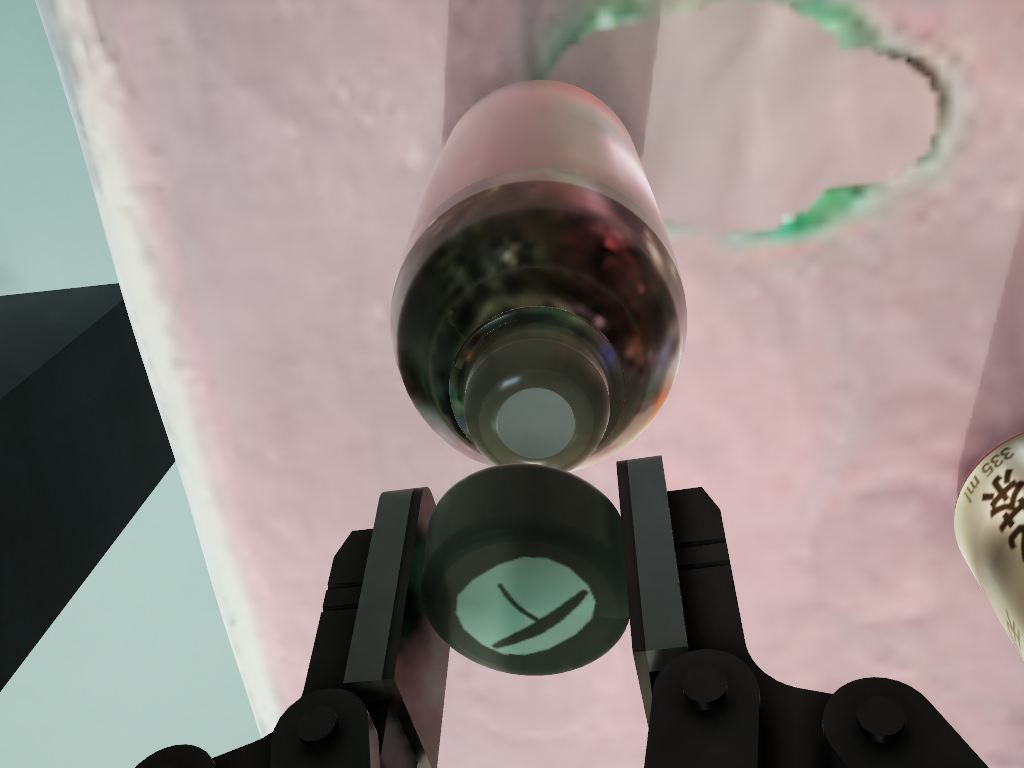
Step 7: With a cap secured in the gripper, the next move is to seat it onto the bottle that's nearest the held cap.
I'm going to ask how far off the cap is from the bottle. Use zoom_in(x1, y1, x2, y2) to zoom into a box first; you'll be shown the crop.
zoom_in(330, 310, 720, 700)
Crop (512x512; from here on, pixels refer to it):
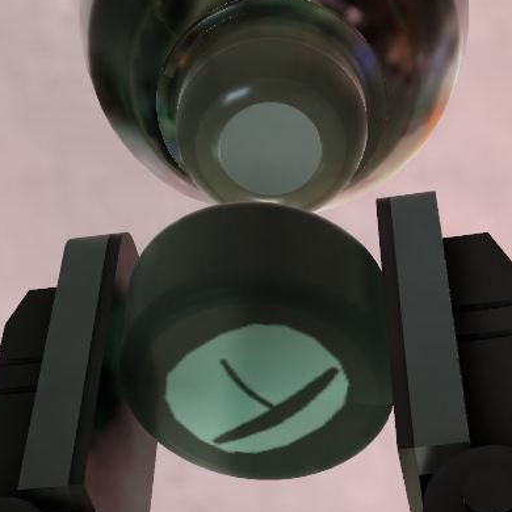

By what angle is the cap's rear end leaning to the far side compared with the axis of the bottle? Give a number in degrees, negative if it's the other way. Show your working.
If it were straight, the cap would be seen about 30° from end-on
It's seen about 40° from end-on
Its rear end leans 40 - 30 = 10° to the far side, so its leading end points to the near side
=> 10

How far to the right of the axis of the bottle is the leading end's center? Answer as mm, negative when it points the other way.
0.3

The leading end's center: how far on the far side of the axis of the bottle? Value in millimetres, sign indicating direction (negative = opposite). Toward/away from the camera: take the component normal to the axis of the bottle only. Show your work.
Leading end at (260, 297), bottle at (270, 148)
Gap along the axis ≈ 32.8 mm
Pushed straight on, it lands at (270, 173)
Its miss has a component of 24.3 px to the far side
Scale that way ≈ 6.84 px/mm
Offset = 24.3 / 6.84 = 3.6 mm
=> 3.6
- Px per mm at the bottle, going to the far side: 6.9
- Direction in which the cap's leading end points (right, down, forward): [0.05, -0.53, 0.85]
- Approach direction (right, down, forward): [0.05, -0.38, 0.92]
